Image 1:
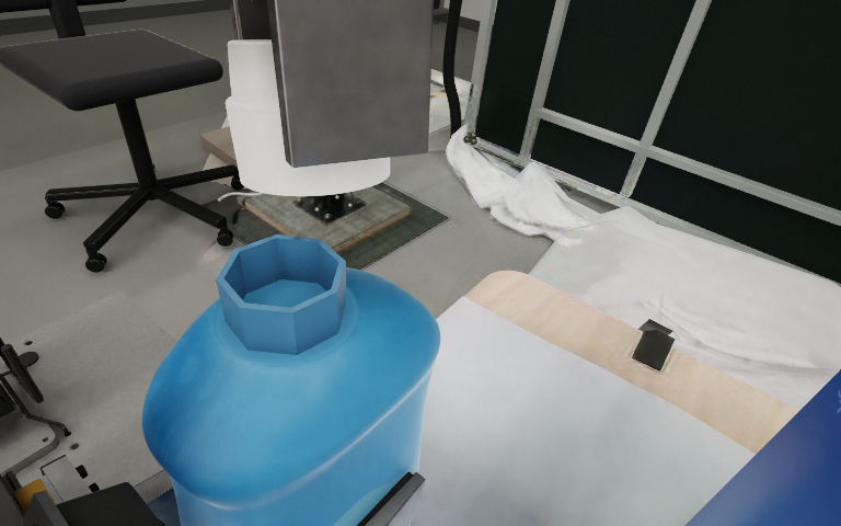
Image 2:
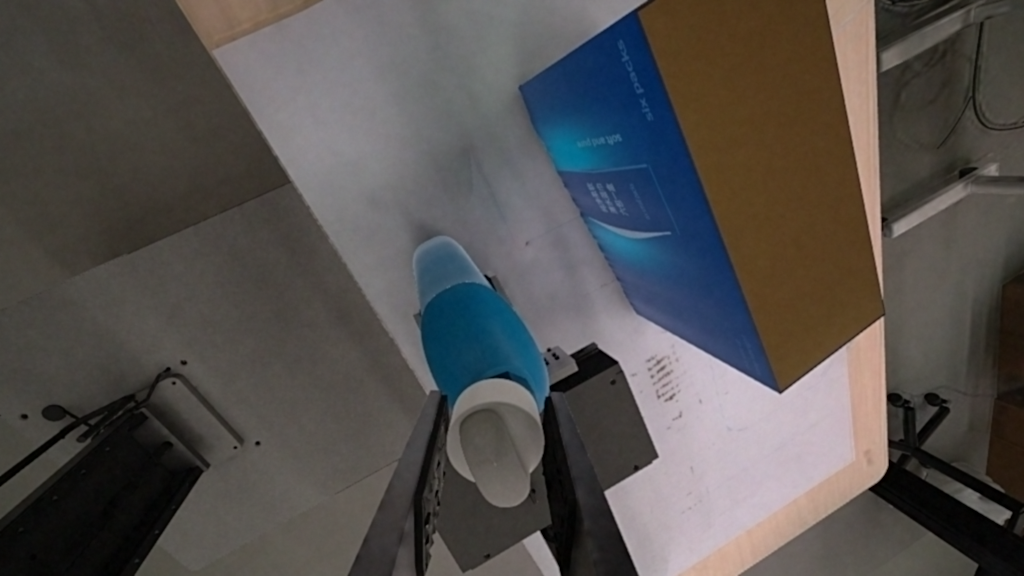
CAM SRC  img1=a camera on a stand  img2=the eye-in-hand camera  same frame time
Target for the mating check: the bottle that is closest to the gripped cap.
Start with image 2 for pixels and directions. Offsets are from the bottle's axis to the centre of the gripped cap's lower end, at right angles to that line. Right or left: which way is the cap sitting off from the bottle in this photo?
left

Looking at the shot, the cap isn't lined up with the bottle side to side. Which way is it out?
Left

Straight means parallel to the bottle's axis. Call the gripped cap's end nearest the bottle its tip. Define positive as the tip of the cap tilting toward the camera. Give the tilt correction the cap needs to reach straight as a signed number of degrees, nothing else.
6

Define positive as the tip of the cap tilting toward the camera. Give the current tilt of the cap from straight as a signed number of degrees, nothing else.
-6

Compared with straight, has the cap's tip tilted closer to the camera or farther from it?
Farther from the camera.

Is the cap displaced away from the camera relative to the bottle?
No

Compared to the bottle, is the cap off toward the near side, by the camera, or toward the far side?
Toward the near side, 13.9 mm.

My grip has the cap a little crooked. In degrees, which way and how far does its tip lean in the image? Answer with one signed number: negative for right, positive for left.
-12°

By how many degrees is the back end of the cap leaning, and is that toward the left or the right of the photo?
12°, toward the left.
